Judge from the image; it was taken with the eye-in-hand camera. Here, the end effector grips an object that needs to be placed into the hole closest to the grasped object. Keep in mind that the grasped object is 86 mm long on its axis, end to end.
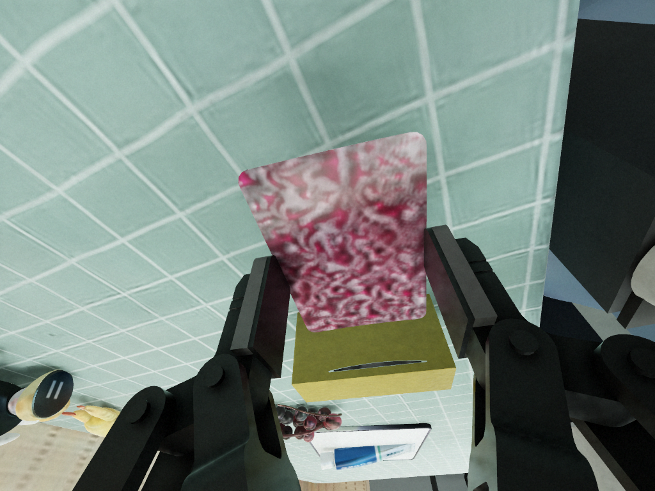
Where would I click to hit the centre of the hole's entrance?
(376, 364)

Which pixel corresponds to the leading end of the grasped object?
(365, 325)

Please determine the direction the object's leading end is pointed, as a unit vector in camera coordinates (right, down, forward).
[0.22, 0.76, 0.61]

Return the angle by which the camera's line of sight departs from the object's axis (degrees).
34

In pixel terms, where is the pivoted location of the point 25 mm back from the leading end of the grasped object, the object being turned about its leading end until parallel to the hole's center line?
(358, 294)

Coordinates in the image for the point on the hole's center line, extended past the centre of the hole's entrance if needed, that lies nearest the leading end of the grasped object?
(364, 311)

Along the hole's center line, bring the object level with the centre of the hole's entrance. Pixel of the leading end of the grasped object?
(378, 376)

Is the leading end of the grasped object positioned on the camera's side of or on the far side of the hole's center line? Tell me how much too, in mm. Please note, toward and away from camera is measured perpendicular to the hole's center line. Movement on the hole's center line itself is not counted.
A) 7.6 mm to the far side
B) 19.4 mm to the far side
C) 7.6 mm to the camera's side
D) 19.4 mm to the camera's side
C

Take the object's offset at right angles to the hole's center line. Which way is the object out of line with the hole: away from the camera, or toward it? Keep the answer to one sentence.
It is out of line toward the camera.

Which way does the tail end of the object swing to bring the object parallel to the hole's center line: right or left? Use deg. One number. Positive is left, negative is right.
0

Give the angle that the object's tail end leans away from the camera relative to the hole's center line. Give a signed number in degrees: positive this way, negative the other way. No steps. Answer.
4

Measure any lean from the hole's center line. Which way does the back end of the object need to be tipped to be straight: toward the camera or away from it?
The back end needs to be tipped toward the camera.

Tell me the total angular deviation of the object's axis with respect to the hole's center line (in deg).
4
